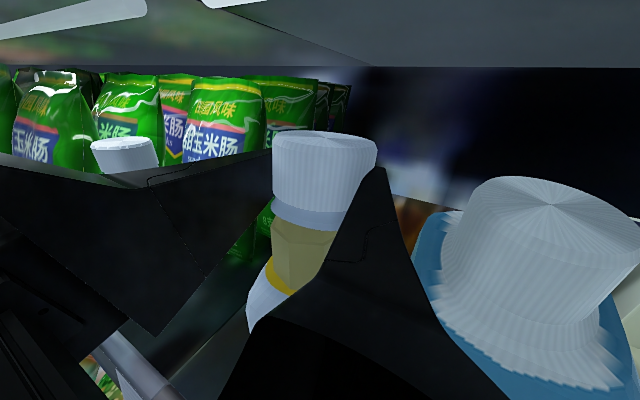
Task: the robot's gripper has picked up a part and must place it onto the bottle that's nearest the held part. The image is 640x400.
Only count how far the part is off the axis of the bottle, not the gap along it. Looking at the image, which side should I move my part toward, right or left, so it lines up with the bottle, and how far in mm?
Left, 3.3 mm
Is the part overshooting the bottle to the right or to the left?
right
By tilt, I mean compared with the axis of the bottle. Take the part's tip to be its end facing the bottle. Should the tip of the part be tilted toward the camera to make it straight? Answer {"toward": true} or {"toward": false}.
{"toward": false}
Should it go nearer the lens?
Yes
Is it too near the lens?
No
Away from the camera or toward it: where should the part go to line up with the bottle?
Toward it
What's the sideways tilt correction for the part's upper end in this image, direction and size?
Left, 3°
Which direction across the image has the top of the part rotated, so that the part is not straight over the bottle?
Right
